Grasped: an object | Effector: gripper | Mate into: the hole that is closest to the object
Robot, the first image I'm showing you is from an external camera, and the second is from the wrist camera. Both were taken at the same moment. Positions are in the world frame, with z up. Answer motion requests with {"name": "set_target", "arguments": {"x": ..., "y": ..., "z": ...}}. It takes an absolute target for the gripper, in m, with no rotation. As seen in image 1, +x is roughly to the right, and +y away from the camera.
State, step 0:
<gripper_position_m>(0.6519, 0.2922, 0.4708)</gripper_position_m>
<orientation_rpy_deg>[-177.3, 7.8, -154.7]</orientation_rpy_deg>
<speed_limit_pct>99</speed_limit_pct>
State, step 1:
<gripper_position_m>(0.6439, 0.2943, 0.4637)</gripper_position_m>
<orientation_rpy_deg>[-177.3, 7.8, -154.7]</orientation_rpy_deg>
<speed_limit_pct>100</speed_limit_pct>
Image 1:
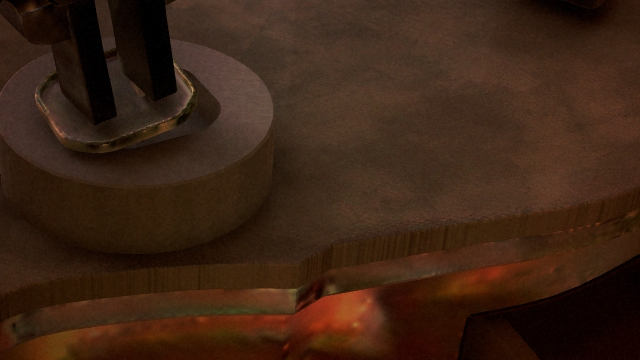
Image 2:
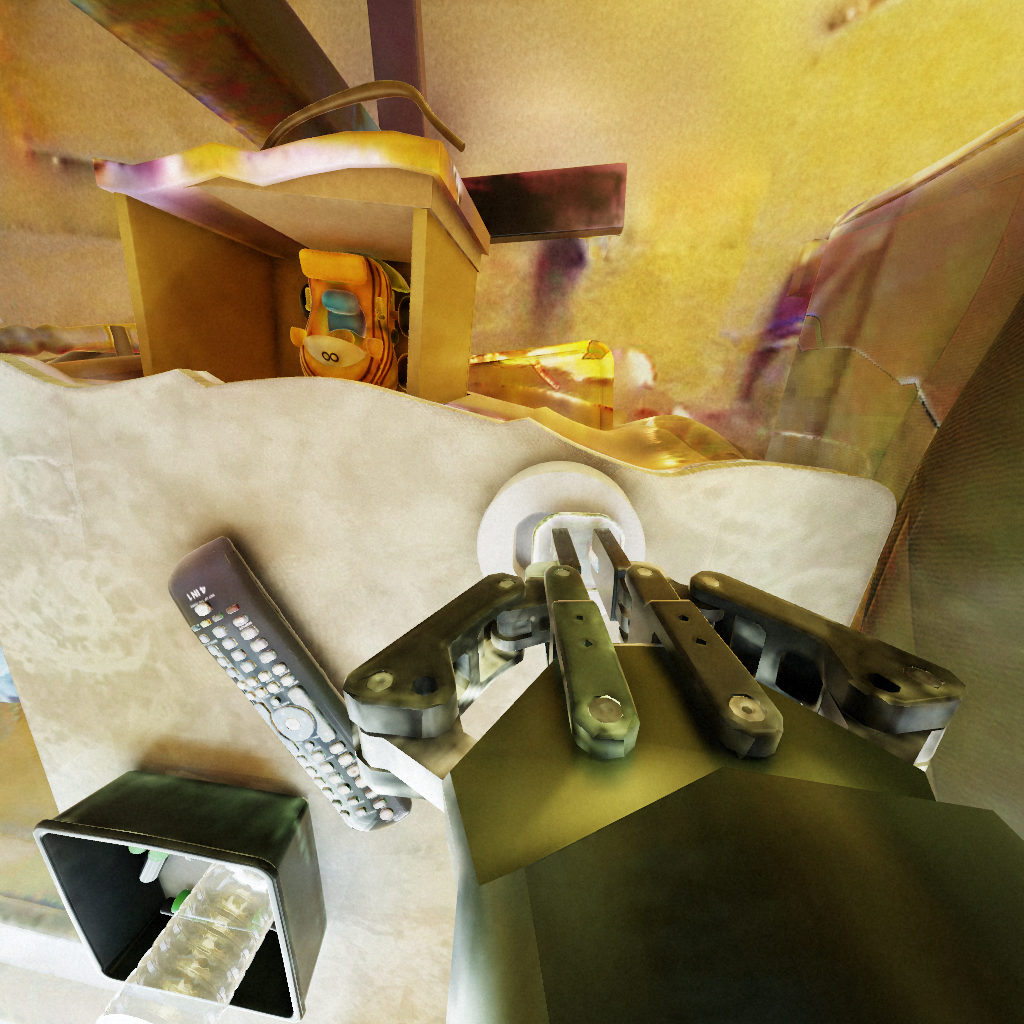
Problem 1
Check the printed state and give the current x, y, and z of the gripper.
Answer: (0.6439, 0.2943, 0.4637)
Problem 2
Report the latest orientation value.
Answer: [-177.3, 7.8, -154.7]
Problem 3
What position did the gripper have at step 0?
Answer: (0.6519, 0.2922, 0.4708)
